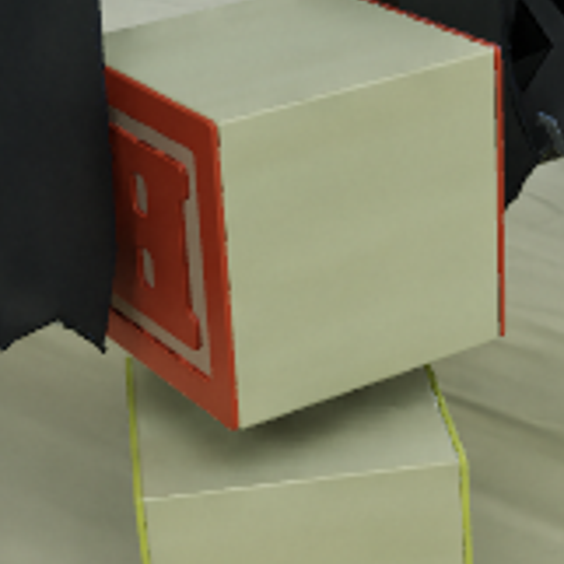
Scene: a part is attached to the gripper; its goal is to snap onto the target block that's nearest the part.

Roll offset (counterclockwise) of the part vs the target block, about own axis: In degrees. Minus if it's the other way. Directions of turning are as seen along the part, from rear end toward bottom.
+26.2
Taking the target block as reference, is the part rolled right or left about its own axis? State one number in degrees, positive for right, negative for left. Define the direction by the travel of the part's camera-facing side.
+26.2
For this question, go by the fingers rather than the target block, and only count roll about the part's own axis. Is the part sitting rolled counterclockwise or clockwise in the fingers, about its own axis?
Counterclockwise
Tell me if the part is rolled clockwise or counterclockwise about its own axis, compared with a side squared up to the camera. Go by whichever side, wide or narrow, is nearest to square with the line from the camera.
Counterclockwise
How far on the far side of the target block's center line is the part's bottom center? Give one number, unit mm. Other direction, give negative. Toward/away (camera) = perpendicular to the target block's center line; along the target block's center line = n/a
+4
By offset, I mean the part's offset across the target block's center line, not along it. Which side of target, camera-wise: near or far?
Far.
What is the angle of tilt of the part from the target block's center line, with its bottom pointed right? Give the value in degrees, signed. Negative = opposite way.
-1.3
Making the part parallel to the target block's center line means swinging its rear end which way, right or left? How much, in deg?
1.3° left
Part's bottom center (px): [290, 328]
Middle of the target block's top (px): [284, 403]
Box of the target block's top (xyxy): [122, 319, 469, 500]
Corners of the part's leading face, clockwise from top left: [84, 320], [336, 242], [506, 337], [234, 434]
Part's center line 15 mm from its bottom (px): [281, 185]
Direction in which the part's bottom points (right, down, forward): [0.06, 0.93, 0.37]
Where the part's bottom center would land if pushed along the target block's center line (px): [295, 383]
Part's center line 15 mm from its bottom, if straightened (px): [278, 186]
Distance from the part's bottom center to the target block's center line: 4 mm
